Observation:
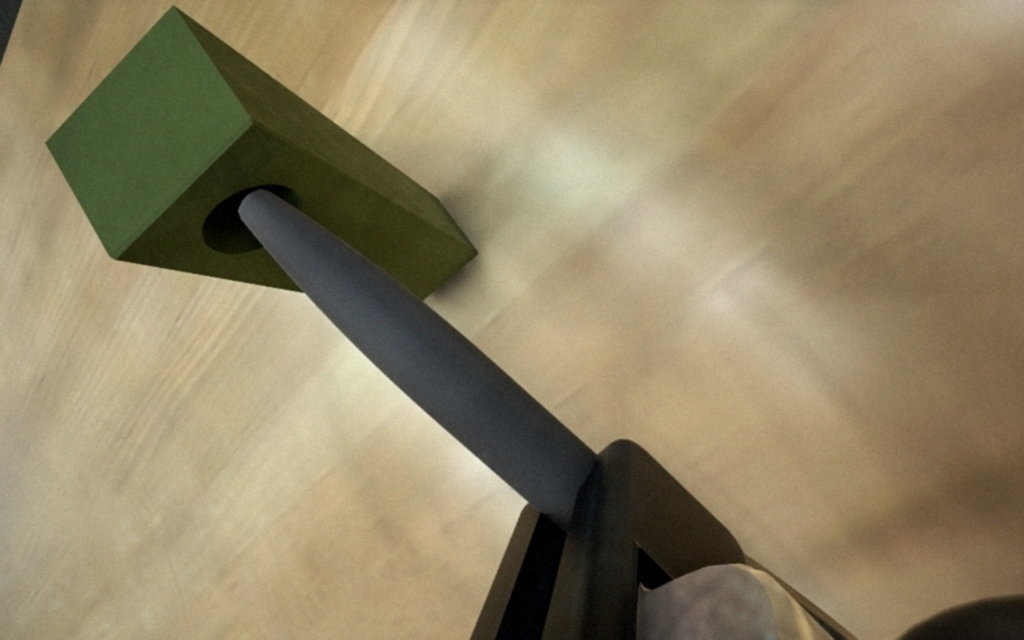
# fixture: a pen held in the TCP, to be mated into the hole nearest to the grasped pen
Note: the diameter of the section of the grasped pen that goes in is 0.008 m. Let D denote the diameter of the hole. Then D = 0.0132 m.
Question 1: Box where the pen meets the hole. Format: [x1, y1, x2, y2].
[10, 0, 460, 450]
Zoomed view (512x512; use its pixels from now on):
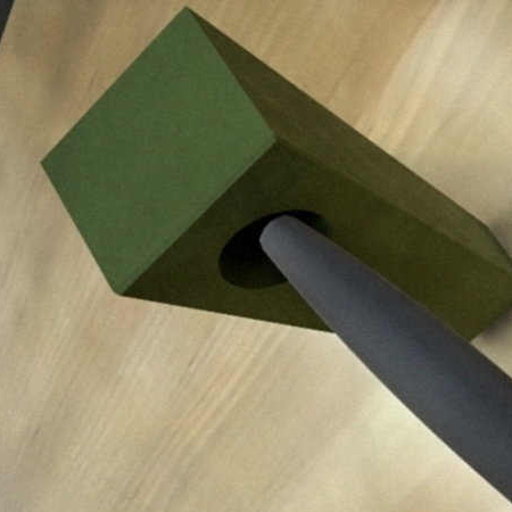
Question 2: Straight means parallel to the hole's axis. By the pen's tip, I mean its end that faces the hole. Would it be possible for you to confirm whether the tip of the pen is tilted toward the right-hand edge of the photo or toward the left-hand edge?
It is tilted toward the left-hand edge.
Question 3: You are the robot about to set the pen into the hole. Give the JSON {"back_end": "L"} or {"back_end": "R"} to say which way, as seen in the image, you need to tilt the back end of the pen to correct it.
{"back_end": "L"}
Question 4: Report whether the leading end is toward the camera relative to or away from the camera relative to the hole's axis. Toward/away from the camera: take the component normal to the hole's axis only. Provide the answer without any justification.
toward
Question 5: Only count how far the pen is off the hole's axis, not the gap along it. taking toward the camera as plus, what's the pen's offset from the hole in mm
+8 mm
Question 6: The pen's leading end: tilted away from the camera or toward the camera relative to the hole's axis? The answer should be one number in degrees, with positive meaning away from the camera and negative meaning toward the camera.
-13
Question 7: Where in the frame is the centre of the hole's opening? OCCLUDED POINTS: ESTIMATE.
[278, 251]
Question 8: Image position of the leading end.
[272, 228]
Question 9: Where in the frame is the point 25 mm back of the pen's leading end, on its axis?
[456, 387]
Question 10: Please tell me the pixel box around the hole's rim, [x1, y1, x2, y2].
[218, 210, 332, 288]
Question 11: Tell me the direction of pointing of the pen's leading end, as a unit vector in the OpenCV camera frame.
[-0.74, -0.66, -0.08]
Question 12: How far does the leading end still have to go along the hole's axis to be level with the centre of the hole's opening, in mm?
3 mm
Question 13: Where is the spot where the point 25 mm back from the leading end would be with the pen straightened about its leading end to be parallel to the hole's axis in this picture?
[400, 422]
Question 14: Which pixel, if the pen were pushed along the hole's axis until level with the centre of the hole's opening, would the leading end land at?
[260, 208]
